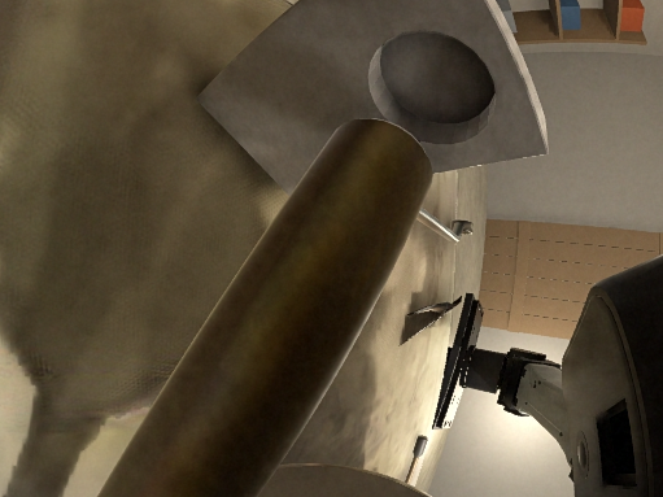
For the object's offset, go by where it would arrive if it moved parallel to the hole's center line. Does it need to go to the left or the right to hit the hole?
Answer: right

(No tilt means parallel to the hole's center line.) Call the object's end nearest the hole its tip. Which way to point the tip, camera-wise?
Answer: Away from the camera.

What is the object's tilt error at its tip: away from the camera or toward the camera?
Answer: The tip is off by 5.4° toward the camera.

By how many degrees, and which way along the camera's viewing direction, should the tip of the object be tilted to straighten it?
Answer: 5.4° away from the camera

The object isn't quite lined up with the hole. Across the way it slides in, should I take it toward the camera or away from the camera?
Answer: toward

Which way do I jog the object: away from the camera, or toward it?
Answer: toward

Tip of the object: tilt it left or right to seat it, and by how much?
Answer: Left by 2.3°
